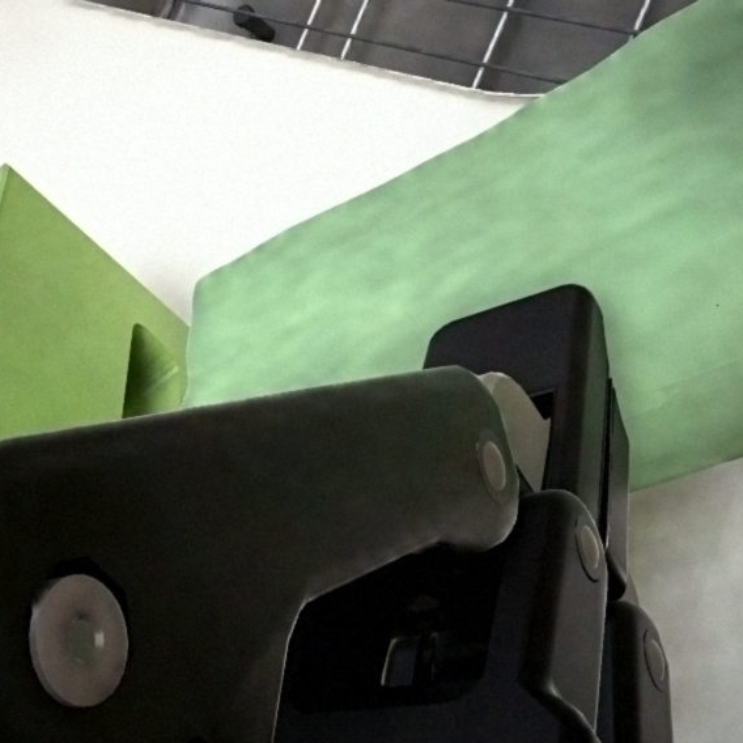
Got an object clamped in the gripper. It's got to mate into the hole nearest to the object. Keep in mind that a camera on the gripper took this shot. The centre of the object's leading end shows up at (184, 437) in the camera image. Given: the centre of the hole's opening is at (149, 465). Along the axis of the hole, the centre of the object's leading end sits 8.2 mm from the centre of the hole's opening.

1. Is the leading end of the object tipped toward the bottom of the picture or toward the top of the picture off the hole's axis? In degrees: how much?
Up, 9°
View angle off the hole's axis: 63°
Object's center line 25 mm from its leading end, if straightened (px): (303, 350)
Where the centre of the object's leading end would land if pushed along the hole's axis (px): (148, 463)
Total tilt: 9°
